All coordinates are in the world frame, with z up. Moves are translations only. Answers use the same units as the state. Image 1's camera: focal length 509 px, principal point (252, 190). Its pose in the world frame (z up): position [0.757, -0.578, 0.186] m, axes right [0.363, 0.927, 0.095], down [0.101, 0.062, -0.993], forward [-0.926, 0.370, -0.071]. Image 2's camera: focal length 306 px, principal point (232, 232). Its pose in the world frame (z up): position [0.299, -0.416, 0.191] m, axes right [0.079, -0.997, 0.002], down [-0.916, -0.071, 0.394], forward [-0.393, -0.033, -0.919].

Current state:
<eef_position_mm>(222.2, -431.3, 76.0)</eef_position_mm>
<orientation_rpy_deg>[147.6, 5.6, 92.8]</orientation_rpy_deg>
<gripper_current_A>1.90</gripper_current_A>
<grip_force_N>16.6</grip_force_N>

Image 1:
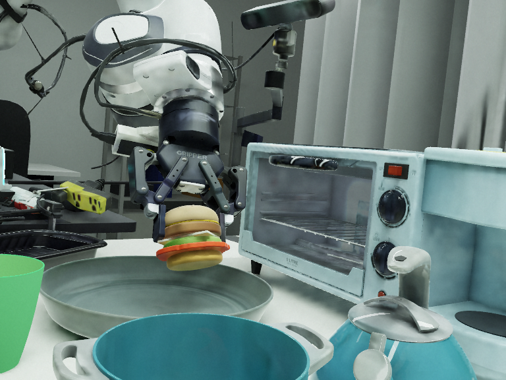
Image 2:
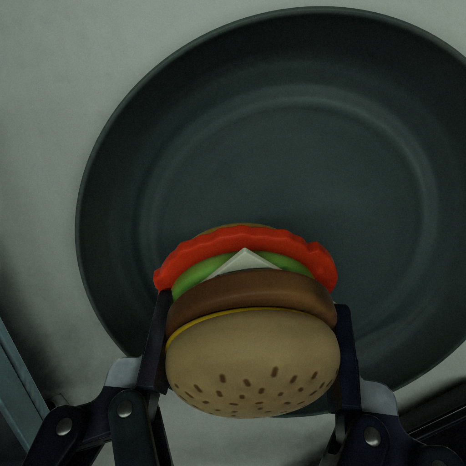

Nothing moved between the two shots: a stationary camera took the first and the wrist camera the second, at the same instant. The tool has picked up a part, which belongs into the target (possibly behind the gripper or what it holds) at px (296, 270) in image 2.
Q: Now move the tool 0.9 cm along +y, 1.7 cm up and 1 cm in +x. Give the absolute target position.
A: (232.2, -422.3, 93.0)
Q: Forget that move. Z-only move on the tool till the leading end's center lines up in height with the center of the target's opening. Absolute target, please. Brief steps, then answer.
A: Now at (222.2, -431.3, 76.0)
Move by (0.0, 0.0, -19.8)
x: 222.2 + 0.0 = 222.2
y: -431.3 + 0.0 = -431.3
z: 76.0 - 19.8 = 56.2
Answer: (222.2, -431.3, 56.2)
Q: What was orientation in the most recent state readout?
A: [147.6, 5.6, 92.8]
